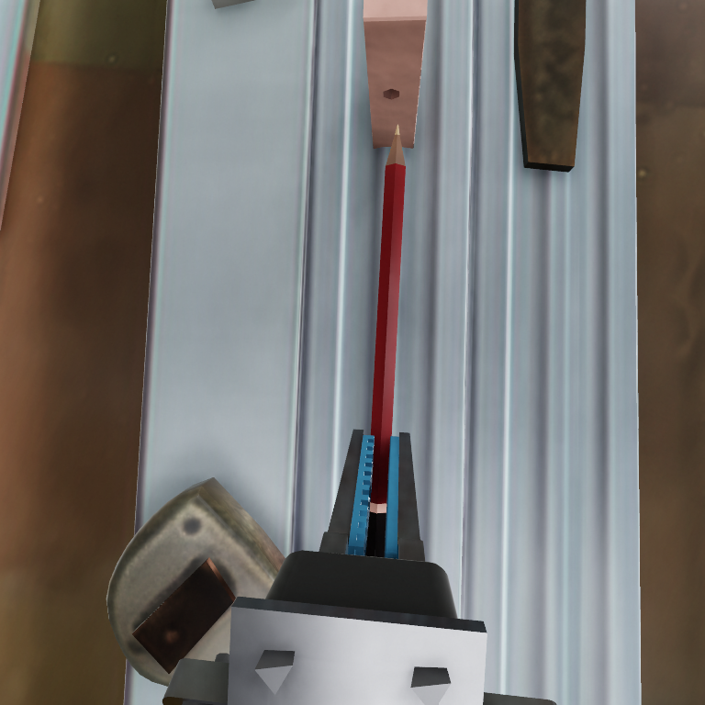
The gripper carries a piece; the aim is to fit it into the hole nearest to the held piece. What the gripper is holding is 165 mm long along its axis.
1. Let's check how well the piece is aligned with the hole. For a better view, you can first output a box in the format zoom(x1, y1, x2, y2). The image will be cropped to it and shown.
zoom(350, 70, 500, 220)
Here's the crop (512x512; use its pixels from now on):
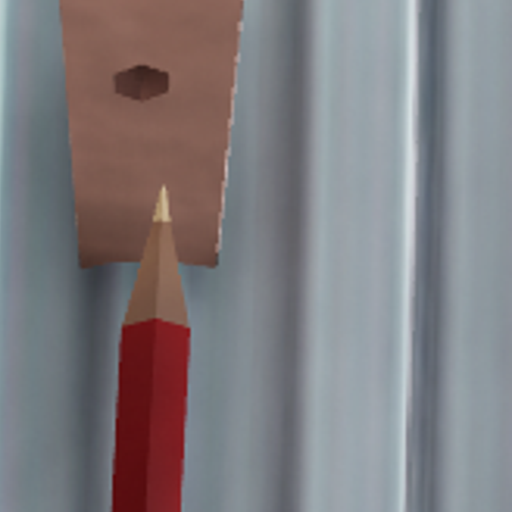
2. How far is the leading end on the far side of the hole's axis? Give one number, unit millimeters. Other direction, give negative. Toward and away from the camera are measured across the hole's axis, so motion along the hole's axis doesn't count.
-2
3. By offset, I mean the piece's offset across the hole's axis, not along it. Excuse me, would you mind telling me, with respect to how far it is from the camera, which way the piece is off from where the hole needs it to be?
Too near the camera
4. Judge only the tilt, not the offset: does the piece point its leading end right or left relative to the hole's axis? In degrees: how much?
right, 1°
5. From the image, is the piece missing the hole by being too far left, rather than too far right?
No
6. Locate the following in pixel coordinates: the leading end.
(163, 187)
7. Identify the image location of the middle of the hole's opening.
(141, 83)
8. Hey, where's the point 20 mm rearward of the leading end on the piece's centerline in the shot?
(153, 374)
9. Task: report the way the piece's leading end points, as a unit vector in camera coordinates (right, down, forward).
[0.06, -1.00, 0.06]
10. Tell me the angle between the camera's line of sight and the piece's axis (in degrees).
60°
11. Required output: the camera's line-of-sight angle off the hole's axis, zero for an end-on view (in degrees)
58°
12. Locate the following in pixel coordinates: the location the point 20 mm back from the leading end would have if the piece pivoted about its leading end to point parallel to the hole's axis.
(157, 375)
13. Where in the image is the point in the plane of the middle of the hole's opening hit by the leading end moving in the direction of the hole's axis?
(167, 71)
